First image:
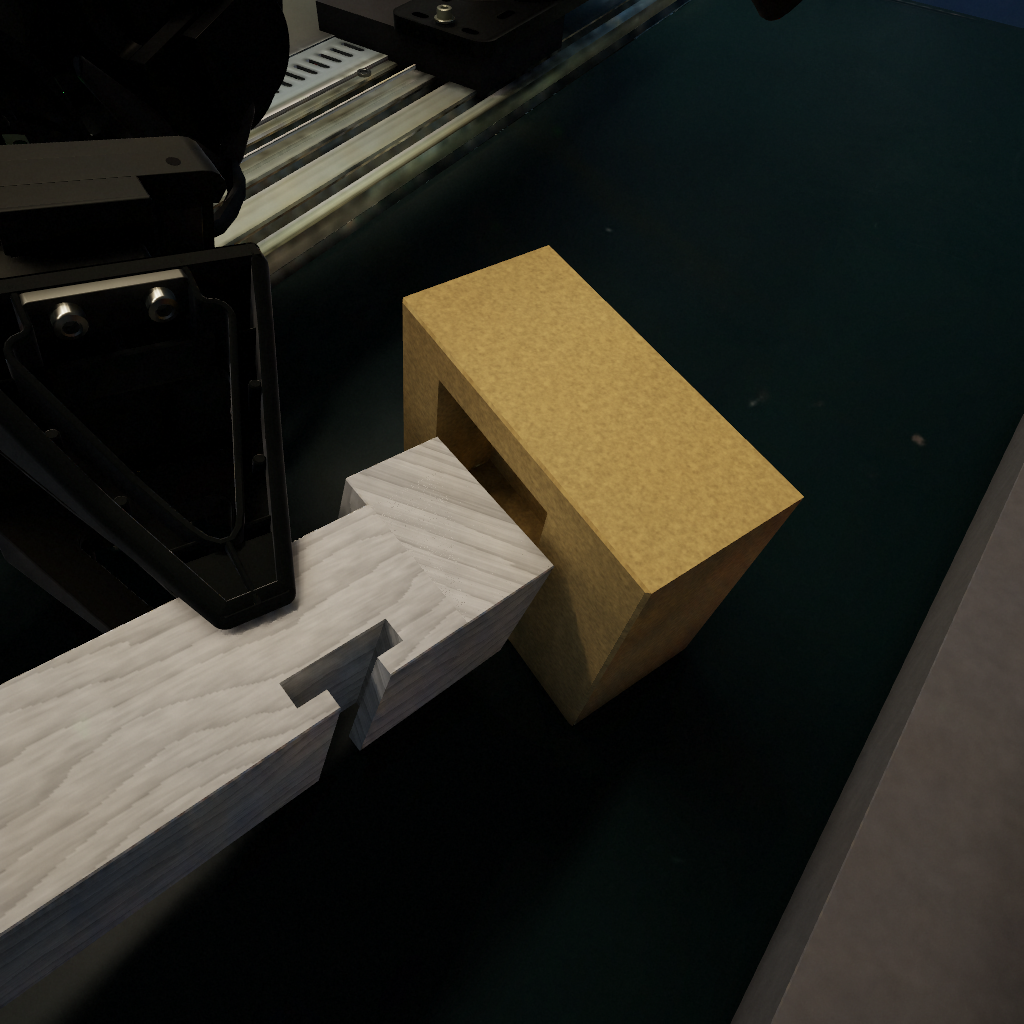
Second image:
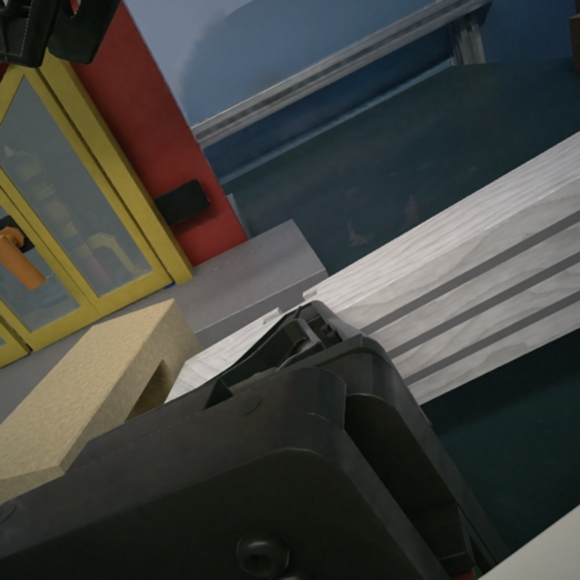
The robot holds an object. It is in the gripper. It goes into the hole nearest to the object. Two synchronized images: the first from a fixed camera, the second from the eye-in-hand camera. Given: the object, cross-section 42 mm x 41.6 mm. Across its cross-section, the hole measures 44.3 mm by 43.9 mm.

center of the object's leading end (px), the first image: [470, 548]
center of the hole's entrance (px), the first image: [482, 497]
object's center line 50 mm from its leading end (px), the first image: [293, 653]
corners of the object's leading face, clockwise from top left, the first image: [437, 435], [555, 565], [500, 649], [404, 535]
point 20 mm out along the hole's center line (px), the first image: [412, 532]
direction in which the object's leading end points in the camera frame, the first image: [0.71, -0.41, 0.58]
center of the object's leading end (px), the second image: [205, 431]
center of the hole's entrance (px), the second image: [171, 443]
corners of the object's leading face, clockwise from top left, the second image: [185, 361], [245, 435], [229, 514], [151, 426]
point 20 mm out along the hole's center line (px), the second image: [220, 431]
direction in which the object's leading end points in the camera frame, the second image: [-0.84, 0.49, 0.23]
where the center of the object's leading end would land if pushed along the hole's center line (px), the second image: [185, 436]
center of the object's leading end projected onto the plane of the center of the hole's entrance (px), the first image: [499, 533]
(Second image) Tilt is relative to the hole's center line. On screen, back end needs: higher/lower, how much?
Lower, 12°
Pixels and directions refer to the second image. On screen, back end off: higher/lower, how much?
Higher, 12°
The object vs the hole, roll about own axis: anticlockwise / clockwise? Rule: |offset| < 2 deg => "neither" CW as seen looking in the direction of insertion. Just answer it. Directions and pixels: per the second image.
clockwise
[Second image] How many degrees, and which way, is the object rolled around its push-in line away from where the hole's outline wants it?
4° clockwise.
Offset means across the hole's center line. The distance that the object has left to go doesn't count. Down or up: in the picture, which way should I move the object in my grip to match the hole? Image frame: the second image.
down
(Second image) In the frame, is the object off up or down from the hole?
up
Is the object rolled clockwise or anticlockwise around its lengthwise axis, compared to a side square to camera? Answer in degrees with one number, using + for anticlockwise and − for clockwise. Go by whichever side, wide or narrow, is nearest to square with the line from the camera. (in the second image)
27
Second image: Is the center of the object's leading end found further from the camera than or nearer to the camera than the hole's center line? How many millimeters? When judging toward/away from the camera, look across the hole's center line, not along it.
further, 10 mm
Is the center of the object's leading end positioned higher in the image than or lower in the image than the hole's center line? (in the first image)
lower
